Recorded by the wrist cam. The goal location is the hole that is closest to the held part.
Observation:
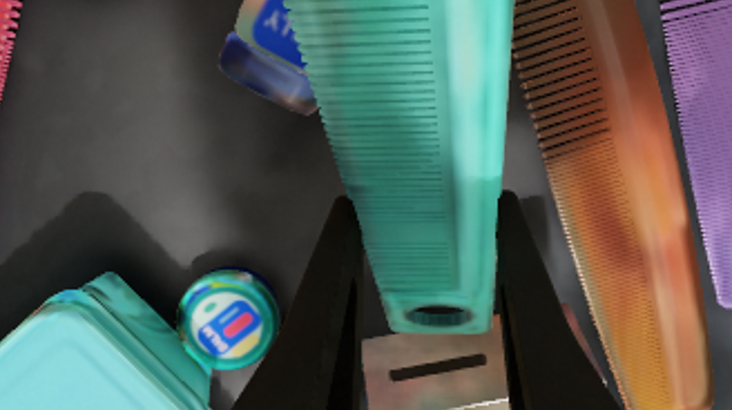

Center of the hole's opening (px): (437, 367)
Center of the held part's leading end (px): (441, 328)
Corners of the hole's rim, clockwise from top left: (387, 370), (484, 352), (488, 364), (389, 382)
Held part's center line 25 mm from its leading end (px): (436, 298)
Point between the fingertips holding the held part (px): (425, 206)
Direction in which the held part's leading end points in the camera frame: [0.14, 0.52, 0.84]
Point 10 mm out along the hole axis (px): (434, 344)
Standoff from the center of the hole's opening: 16.3 mm
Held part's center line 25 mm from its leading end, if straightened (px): (432, 262)
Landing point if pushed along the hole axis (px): (446, 366)
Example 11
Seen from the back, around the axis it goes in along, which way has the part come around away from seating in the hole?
Clockwise
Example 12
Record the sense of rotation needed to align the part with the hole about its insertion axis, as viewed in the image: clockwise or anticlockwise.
anticlockwise
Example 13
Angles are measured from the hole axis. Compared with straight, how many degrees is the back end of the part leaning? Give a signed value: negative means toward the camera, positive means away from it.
-26°
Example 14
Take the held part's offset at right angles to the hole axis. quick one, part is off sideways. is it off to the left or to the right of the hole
to the right
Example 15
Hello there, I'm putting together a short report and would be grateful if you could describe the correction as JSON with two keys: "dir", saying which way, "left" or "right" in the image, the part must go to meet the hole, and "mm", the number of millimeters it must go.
{"dir": "left", "mm": 2.7}
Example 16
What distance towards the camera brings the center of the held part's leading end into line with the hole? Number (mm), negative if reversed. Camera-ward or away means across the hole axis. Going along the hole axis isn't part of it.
0.1
